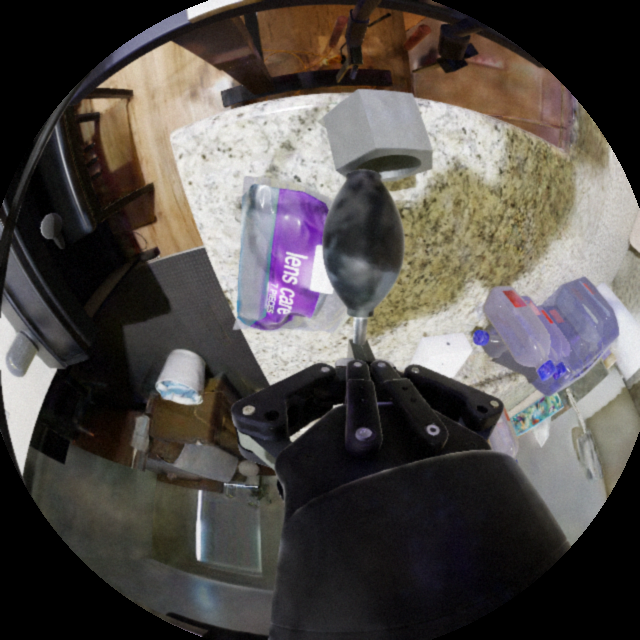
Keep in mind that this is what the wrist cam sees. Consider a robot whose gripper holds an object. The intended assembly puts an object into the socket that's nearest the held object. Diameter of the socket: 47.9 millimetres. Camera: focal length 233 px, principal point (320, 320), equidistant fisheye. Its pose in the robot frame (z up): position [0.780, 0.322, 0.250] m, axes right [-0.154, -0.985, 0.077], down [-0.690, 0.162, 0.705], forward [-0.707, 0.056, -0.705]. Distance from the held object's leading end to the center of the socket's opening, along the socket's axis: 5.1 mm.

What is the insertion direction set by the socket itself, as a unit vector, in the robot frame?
[0.86, 0.00, -0.51]

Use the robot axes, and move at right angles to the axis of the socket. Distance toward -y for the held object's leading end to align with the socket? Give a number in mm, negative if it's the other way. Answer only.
18.8

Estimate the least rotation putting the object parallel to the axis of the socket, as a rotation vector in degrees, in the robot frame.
[5, -1, 9]

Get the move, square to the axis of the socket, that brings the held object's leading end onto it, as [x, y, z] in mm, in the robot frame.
[-0.8, -18.8, -1.4]

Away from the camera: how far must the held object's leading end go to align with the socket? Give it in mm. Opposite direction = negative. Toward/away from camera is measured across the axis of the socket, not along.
6.9

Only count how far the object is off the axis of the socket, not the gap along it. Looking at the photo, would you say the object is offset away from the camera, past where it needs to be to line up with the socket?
No

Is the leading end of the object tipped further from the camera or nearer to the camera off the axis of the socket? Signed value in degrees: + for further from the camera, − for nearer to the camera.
4

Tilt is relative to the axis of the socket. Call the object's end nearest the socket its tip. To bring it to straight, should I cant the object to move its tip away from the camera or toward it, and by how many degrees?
Tip toward the camera, 4°

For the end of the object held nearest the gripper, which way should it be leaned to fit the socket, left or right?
right

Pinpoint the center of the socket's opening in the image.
(387, 168)

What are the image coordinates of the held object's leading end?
(363, 175)

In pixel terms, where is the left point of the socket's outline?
(354, 173)

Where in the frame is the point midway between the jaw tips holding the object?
(356, 351)

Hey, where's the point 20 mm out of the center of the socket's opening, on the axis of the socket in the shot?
(393, 194)

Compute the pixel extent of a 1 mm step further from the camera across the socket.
0.5

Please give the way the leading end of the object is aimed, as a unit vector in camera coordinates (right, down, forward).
[0.01, -0.97, -0.23]

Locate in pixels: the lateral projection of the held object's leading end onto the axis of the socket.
(389, 174)

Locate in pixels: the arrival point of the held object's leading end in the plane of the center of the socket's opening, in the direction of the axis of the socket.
(362, 169)
